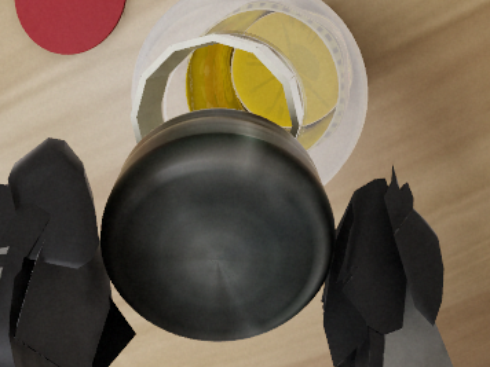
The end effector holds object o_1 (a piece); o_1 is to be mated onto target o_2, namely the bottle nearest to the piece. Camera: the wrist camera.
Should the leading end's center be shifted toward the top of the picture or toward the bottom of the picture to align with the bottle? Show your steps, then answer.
Leading end at x=218, y=207, bottle at x=211, y=121
Gap along the axis ≈ 5.7 mm
Pushed straight on, it lands at x=224, y=199
Its miss has a component of 76.8 px toward the bottom of the picture
Scale that way ≈ 4.69 px/mm
Offset = 76.8 / 4.69 = 16.4 mm
Final answer: up

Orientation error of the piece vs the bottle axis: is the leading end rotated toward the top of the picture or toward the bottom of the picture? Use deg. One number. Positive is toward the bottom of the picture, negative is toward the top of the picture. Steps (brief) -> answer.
Leading end at x=218, y=207
10 mm back along its center line: x=218, y=231
If it were straight, that would be at x=206, y=224
The difference has a component of 6.7 px toward the bottom of the picture
At about 5.1 px/mm, that's 6.7 / 5.1 = 1.3 mm
Its tail end leans asin(1.3 / 10) = 7° that way, so its leading end points toward the top of the picture
Final answer: -7

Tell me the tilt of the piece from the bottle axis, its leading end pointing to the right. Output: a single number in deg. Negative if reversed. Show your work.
Leading end at x=218, y=207
10 mm back along its center line: x=218, y=231
If it were straight, that would be at x=206, y=224
The difference has a component of 11.0 px to the right
At about 5.4 px/mm, that's 11.0 / 5.4 = 2.0 mm
Its tail end leans asin(2.0 / 10) = 12° that way, so its leading end points to the left
Final answer: -12

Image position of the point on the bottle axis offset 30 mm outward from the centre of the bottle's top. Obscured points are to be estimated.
x=165, y=151

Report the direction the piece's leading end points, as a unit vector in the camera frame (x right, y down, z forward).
[0.07, -0.22, 0.97]
